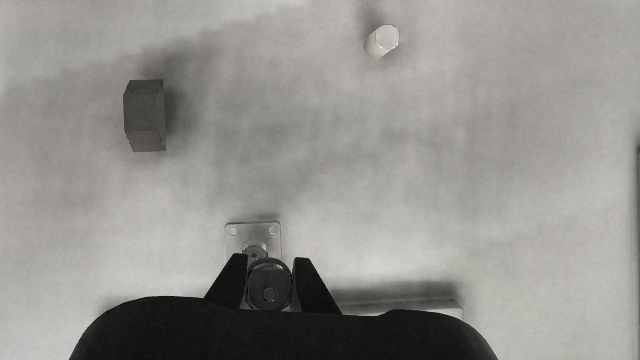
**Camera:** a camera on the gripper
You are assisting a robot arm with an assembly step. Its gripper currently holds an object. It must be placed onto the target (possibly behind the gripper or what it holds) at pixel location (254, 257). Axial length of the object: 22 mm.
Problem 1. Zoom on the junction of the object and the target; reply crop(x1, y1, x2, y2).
crop(200, 230, 310, 340)
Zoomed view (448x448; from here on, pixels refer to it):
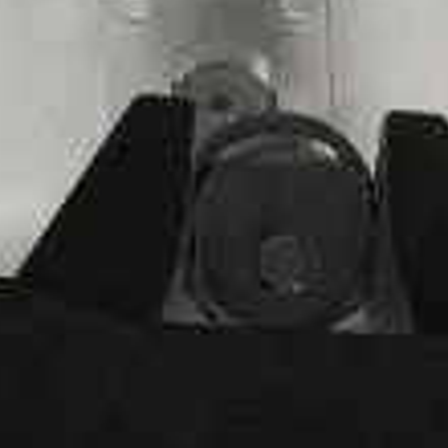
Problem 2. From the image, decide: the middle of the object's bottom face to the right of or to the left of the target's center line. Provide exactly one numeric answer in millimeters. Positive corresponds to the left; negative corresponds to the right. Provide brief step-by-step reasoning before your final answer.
Leading end at (275, 212), target at (220, 113)
Gap along the axis ≈ 5.3 mm
Pushed straight on, it lands at (272, 198)
Its miss has a component of 51.4 px to the right
Scale that way ≈ 13.85 px/mm
Offset = 51.4 / 13.85 = 3.7 mm
Answer: -3.7
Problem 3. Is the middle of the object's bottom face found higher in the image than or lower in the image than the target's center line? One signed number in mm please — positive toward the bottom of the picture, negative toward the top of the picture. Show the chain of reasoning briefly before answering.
Leading end at (275, 212), target at (220, 113)
Gap along the axis ≈ 5.3 mm
Pushed straight on, it lands at (272, 198)
Its miss has a component of 85.7 px toward the bottom of the picture
Scale that way ≈ 13.71 px/mm
Offset = 85.7 / 13.71 = 6.3 mm
Answer: +6.3
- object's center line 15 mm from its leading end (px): (280, 246)
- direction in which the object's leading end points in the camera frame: [-0.10, 0.00, 0.99]
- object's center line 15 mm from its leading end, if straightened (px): (282, 256)
